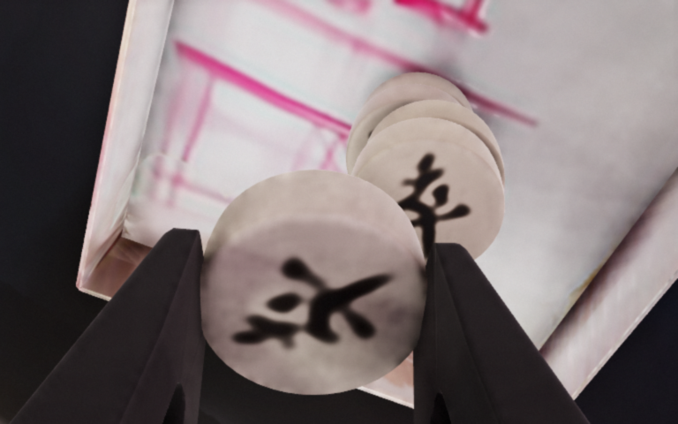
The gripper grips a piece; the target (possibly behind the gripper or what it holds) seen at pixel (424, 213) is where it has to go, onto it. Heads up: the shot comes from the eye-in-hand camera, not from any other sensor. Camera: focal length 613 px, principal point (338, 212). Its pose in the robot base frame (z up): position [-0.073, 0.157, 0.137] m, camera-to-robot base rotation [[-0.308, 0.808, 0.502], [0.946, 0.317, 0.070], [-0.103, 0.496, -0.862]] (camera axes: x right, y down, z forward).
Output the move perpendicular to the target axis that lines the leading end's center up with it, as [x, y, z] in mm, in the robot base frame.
[2.6, 16.4, 0.0]

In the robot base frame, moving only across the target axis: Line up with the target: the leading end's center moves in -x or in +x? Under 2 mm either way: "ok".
+x

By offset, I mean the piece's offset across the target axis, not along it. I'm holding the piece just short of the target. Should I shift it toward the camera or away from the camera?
I should shift it away from the camera.

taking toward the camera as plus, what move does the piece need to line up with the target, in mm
-6.9 mm

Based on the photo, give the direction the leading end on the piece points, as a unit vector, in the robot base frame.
[0.02, -0.12, -0.99]

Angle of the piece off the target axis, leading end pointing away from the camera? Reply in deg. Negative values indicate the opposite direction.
-1

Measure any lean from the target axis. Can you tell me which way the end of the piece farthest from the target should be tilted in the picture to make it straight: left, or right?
Left

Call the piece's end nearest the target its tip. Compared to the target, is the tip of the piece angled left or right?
Left.

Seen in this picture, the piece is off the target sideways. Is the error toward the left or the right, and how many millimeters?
Toward the left, 15.1 mm

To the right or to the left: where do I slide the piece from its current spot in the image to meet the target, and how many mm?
To the right, 15.1 mm
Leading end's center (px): (314, 260)
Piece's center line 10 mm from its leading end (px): (313, 312)
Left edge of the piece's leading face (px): (209, 257)
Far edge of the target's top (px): (416, 277)
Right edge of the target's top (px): (505, 220)
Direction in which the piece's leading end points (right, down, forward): [-0.02, -0.51, 0.86]
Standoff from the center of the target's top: 26.5 mm
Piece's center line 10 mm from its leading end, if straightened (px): (302, 310)
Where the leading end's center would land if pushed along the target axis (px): (337, 168)
